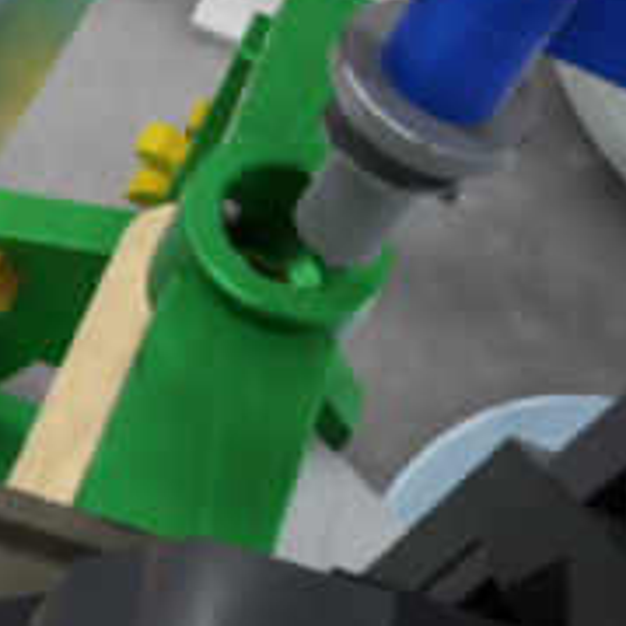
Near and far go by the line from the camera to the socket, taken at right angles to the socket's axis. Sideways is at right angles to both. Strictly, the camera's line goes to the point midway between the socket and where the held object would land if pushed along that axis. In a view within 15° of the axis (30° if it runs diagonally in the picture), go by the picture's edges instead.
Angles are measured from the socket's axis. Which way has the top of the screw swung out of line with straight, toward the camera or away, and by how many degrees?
Away from the camera, 4°
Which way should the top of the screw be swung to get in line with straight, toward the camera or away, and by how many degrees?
Toward the camera, 4°
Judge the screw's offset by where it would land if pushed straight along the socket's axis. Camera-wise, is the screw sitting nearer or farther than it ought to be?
nearer
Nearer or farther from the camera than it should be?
nearer
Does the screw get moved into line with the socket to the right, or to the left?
left
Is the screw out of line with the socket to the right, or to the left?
right
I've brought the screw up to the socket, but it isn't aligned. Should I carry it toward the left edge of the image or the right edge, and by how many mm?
The left edge, 5.6 mm
